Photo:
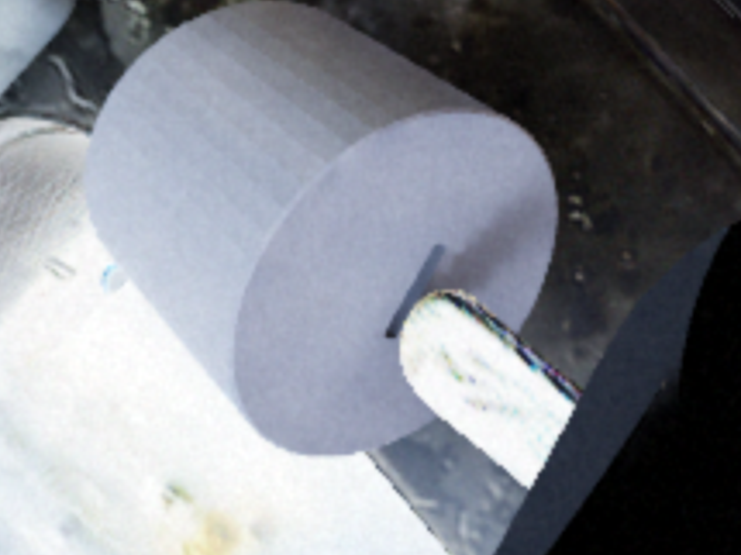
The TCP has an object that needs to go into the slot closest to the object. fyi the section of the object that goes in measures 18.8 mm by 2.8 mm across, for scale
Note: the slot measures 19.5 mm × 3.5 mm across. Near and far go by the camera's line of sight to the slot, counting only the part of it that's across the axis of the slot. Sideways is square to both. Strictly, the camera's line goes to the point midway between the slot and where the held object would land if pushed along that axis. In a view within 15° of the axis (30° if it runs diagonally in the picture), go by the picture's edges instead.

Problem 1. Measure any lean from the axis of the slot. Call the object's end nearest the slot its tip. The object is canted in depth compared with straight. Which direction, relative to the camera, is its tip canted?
Away from the camera
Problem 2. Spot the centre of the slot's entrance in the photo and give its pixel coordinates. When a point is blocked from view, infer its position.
(415, 291)
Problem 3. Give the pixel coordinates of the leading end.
(411, 315)
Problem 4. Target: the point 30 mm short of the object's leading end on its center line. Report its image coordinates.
(515, 406)
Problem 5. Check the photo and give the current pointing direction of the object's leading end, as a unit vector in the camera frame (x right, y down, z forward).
[-0.64, -0.35, 0.68]
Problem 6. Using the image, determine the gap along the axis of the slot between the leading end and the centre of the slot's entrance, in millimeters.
1 mm
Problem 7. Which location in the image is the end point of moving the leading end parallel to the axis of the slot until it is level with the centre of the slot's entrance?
(407, 312)
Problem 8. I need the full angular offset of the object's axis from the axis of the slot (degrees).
5°
